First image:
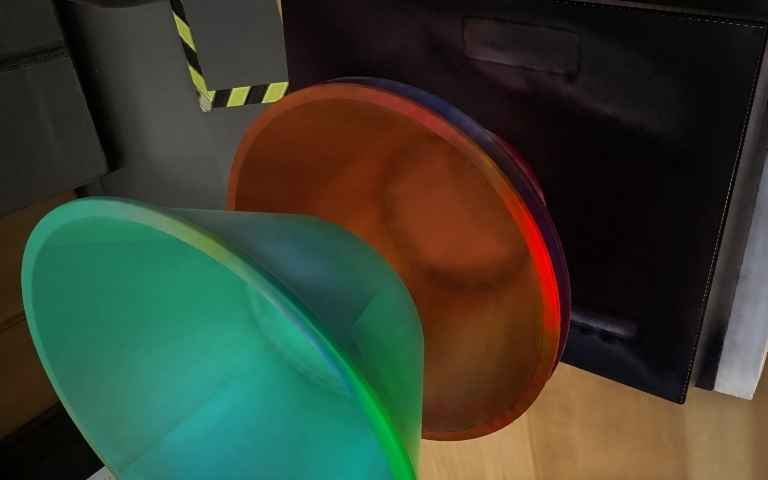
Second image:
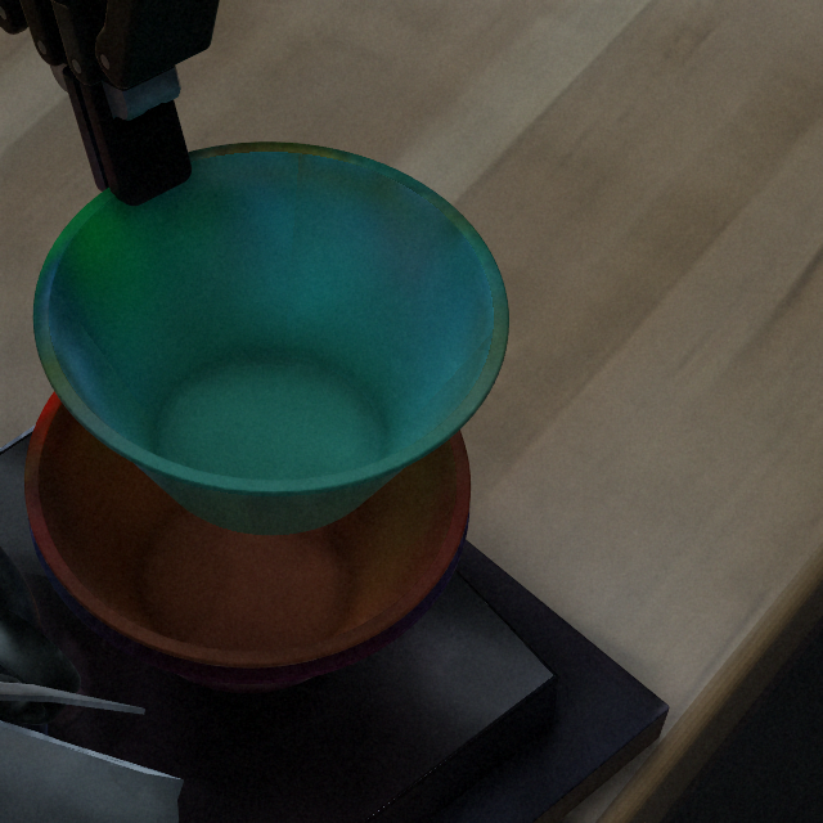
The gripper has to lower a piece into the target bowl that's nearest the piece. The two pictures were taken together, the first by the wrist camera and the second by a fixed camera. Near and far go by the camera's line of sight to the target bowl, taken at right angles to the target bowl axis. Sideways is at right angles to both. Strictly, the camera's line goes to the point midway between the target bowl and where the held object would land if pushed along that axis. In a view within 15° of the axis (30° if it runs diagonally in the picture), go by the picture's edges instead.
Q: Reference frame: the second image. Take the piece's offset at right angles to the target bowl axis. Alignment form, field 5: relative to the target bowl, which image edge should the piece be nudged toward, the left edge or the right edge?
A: Left edge

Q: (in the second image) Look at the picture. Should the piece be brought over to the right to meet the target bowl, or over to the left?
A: left

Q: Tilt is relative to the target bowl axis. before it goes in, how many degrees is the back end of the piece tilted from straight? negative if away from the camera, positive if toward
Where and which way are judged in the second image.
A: -3.5°

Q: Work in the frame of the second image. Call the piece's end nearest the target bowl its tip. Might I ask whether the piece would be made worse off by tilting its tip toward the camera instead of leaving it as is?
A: Yes

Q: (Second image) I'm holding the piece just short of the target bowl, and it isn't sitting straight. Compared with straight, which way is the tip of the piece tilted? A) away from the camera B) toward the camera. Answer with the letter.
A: B
